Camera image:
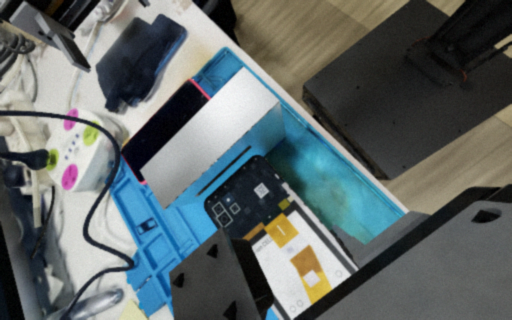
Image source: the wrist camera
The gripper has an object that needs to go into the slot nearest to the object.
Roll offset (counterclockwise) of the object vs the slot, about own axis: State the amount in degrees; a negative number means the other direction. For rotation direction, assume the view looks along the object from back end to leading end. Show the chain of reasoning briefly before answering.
Across its leading end, its midline runs from [205, 200] to [255, 154]
Matched to the slot, that would run from [205, 200] to [255, 154]
So it's rolled about 0°
So: 0
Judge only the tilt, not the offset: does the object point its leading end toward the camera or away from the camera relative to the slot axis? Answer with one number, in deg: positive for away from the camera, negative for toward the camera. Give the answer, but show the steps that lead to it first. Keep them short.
If it were straight, the object would be seen about 74° from end-on
It's seen about 74° from end-on
Its back end leans 74 - 74 = 0°
So: 0
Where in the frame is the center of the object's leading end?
[229, 177]
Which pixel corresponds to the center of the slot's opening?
[223, 171]
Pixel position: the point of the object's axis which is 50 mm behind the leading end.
[264, 222]
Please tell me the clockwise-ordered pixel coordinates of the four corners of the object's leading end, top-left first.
[202, 200], [254, 153], [256, 155], [207, 199]
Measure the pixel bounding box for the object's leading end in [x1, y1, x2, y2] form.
[202, 153, 256, 200]
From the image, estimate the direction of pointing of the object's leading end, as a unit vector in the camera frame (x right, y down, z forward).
[-0.63, -0.73, 0.25]
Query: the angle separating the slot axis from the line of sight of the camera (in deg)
71°
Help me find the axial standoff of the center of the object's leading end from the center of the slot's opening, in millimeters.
10.5 mm
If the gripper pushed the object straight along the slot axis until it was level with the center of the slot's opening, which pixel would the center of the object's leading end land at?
[223, 169]
